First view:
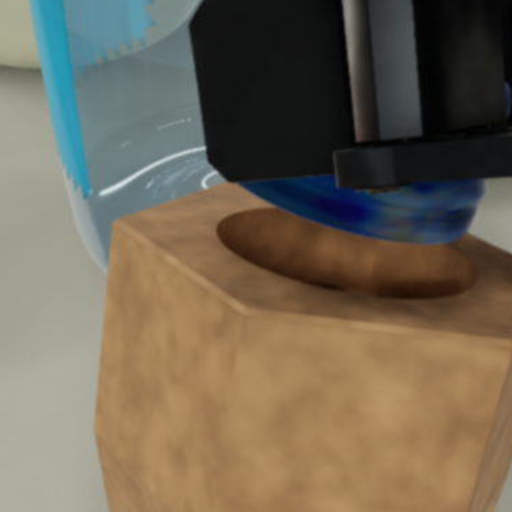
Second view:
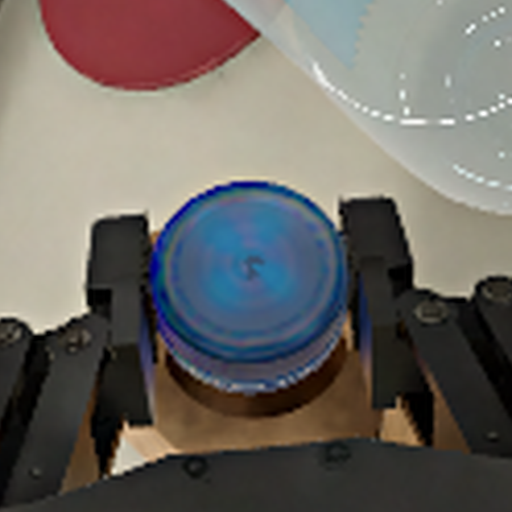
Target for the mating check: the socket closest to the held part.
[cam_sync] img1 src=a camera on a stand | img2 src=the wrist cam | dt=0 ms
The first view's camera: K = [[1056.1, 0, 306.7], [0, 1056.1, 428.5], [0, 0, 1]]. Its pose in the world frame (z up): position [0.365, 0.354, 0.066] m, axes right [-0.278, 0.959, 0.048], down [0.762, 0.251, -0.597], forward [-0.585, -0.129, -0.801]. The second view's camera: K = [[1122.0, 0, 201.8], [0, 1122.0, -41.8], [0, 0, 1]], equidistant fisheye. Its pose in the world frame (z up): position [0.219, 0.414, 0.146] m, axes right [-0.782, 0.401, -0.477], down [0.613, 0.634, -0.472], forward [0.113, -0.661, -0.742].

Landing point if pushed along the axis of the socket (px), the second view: [251, 322]
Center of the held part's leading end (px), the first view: [344, 190]
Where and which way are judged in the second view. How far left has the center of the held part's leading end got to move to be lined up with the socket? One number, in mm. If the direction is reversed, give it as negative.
-0.4
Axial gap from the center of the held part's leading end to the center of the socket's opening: 6.9 mm
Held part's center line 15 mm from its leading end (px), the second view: [249, 270]
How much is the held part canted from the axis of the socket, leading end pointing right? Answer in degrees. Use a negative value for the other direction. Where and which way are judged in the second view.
-1
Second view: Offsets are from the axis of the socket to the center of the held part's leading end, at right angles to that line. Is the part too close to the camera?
No.
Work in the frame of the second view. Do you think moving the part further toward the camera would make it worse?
No
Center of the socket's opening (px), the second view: [255, 331]
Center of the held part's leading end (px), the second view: [250, 304]
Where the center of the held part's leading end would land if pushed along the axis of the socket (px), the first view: [334, 245]
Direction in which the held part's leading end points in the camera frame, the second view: [0.05, 0.62, 0.78]
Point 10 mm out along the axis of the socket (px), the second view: [253, 305]
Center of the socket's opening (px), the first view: [348, 249]
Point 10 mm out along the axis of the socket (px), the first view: [363, 168]
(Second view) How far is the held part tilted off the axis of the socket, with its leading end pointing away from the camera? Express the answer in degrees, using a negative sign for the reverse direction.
+6
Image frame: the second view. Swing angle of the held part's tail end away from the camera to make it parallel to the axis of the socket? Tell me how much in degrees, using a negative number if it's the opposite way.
+6
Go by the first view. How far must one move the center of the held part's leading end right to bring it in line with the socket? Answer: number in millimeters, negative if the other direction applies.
+1.8
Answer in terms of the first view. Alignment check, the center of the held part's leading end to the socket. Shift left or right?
Right
